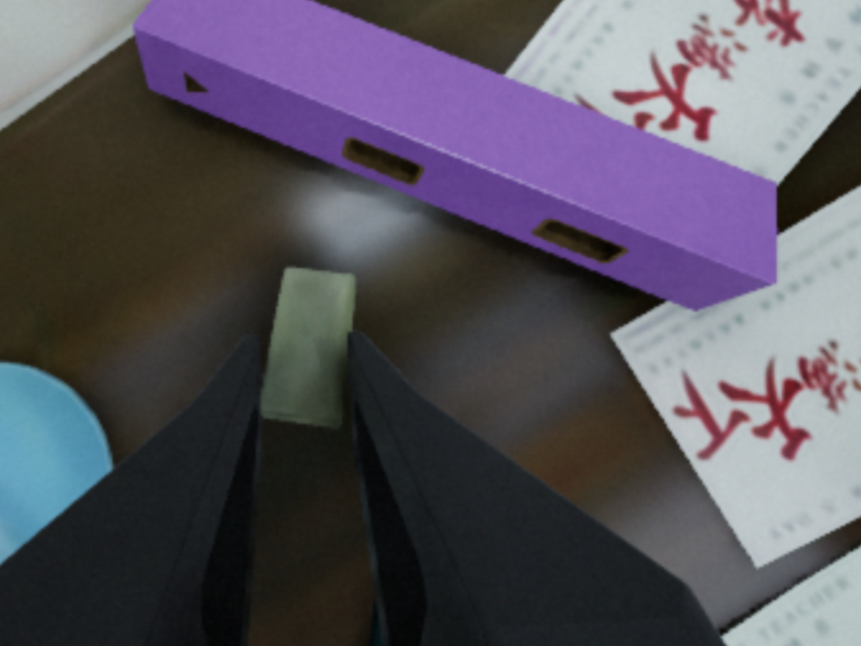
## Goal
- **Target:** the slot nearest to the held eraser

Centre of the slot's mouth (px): (381, 161)
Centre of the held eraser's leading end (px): (320, 275)
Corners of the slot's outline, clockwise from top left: (351, 138), (421, 166), (411, 184), (344, 157)
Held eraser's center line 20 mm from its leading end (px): (309, 350)
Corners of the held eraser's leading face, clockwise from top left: (284, 264), (357, 273), (355, 286), (285, 277)
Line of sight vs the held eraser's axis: 62.4°
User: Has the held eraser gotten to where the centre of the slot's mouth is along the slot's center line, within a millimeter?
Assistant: No
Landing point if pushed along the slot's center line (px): (367, 165)
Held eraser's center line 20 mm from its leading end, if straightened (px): (290, 347)
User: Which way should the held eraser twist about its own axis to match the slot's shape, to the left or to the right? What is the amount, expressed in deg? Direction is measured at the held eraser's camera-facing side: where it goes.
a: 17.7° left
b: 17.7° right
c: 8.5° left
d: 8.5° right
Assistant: d
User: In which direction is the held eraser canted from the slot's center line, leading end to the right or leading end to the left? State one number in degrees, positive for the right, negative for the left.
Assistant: -13.0
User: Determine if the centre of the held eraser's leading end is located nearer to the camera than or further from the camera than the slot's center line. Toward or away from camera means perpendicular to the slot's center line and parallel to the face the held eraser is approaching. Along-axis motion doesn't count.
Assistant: Further
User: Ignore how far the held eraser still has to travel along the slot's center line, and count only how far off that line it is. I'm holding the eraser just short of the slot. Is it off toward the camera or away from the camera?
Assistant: It's off away from the camera.
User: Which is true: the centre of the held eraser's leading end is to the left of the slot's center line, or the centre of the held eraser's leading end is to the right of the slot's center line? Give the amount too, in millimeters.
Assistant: 3.4 mm left
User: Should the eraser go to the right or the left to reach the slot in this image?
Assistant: The right
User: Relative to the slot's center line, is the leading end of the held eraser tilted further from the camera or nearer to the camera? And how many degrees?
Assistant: 6.6° further
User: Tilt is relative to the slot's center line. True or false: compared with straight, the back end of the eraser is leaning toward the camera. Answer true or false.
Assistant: true
